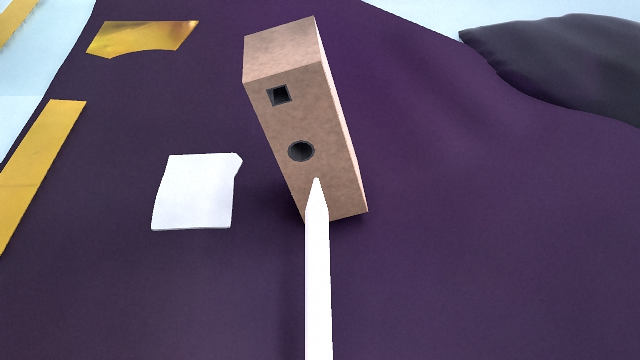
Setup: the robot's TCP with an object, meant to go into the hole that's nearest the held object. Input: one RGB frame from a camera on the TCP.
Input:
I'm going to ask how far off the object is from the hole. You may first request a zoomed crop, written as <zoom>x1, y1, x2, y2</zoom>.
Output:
<zoom>210, 80, 390, 260</zoom>
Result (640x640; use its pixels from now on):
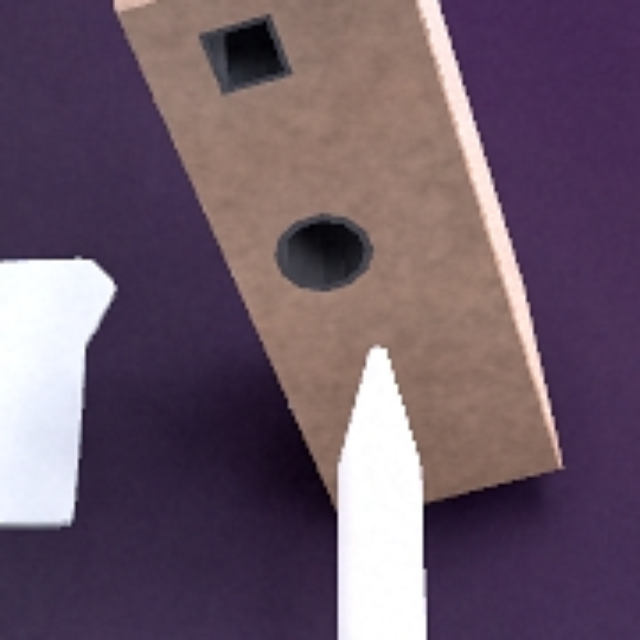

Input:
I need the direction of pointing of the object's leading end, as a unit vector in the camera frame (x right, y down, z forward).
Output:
[-0.02, -0.82, 0.58]

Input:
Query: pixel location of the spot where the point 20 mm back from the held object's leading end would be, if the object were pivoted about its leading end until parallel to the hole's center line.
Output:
[393, 480]

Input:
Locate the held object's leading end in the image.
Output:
[377, 348]

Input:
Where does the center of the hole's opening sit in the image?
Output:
[324, 253]

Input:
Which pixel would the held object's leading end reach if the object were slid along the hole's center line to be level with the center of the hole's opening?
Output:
[360, 209]

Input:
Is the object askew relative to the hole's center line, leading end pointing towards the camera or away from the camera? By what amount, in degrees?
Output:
13° towards

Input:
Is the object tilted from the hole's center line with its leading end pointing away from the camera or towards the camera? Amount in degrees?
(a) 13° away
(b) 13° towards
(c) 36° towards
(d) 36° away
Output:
b

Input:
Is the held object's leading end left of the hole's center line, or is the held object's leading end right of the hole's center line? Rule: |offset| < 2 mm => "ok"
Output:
Right

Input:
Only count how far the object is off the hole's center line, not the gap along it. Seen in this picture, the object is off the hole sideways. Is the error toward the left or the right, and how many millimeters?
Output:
Toward the right, 5 mm

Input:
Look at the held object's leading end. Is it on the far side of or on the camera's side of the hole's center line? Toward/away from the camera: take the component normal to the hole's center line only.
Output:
Camera's side

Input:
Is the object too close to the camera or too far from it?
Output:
Too close

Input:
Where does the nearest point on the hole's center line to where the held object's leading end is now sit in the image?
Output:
[337, 393]
